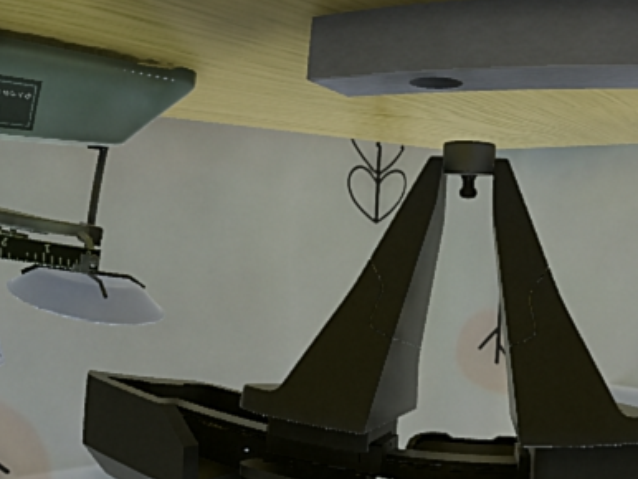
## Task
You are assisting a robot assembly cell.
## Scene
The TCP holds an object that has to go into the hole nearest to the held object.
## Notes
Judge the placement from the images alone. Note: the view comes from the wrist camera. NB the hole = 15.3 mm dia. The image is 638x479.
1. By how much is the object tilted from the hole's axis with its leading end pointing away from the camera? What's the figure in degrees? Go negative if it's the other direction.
2

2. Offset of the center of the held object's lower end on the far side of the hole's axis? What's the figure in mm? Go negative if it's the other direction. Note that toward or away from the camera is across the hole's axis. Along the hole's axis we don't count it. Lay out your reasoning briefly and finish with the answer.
Leading end at (469, 143), hole at (436, 83)
Gap along the axis ≈ 17.2 mm
Pushed straight in, it lands at (470, 82)
Its miss has a component of 1.7 px closer to the camera
Scale that way ≈ 0.8 px/mm
Offset = 1.7 / 0.8 = 2.1 mm
Final answer: -2.1

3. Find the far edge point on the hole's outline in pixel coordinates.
(436, 89)

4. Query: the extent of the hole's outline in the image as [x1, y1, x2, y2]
[409, 77, 462, 89]

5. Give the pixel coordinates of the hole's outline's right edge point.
(463, 83)

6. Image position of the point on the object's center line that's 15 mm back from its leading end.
(467, 198)
